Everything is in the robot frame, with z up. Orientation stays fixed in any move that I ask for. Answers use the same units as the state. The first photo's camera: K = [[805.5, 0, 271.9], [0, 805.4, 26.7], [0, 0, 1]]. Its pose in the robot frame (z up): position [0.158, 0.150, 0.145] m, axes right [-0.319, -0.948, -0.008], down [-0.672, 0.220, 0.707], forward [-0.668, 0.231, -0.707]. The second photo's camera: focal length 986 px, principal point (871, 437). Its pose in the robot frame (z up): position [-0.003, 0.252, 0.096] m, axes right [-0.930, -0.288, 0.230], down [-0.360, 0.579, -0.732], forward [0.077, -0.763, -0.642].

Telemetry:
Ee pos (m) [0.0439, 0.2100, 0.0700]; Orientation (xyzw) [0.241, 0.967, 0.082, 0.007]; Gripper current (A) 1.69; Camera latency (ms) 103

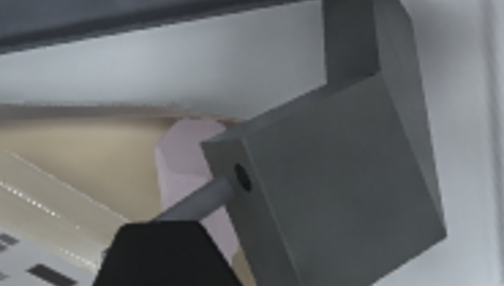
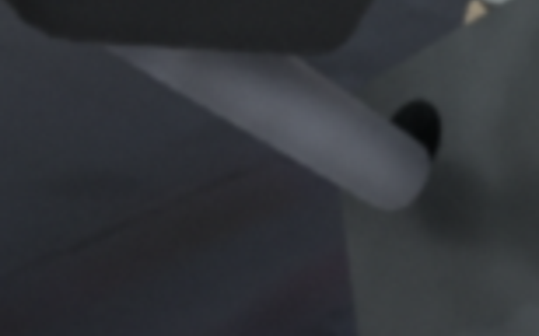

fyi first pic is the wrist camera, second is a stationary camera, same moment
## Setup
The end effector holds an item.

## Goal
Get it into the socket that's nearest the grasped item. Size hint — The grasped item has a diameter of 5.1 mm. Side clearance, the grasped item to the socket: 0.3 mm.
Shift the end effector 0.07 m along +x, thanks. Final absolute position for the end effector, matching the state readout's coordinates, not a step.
[0.1139, 0.2100, 0.0700]
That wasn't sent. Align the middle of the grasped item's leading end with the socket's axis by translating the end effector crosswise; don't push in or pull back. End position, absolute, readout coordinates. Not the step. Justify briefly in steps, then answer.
Now at [0.0439, 0.2100, 0.0700]
Move by [0.0030, -0.0026, 0.0016]
x: 0.0439 + 0.0030 = 0.0469
y: 0.2100 - 0.0026 = 0.2074
z: 0.0700 + 0.0016 = 0.0716
Final answer: [0.0469, 0.2074, 0.0716]
